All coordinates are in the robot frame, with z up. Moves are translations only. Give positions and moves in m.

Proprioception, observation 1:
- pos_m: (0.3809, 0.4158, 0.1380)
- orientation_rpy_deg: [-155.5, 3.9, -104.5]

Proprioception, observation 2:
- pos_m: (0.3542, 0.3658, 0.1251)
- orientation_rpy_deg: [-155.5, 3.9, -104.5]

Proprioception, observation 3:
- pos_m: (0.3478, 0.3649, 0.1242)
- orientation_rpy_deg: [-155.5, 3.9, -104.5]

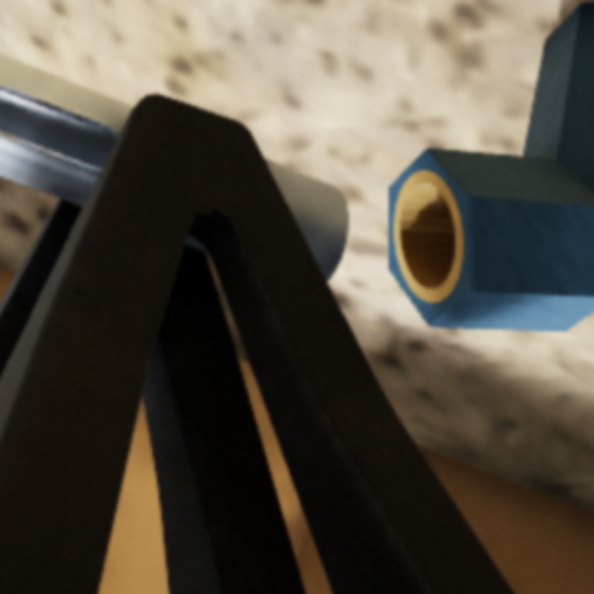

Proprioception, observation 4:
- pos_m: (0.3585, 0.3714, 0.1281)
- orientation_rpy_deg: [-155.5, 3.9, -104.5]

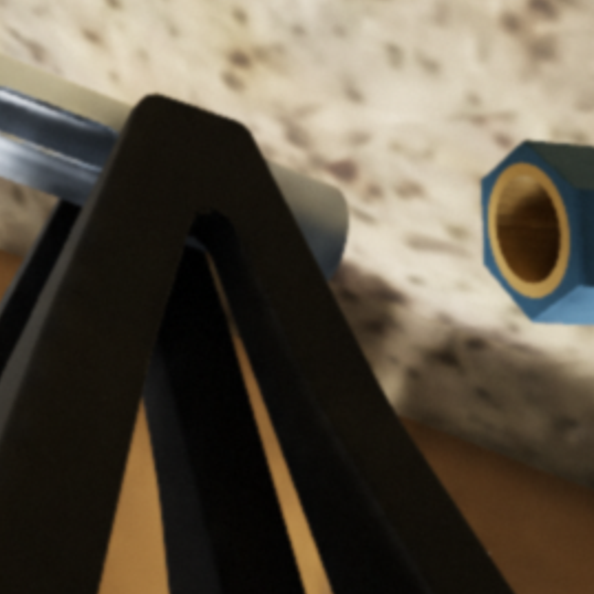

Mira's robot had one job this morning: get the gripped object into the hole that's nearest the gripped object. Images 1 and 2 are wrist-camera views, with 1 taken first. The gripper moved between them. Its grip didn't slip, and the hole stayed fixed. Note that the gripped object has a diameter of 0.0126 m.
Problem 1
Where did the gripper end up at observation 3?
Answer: (0.3478, 0.3649, 0.1242)

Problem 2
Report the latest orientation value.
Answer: [-155.5, 3.9, -104.5]
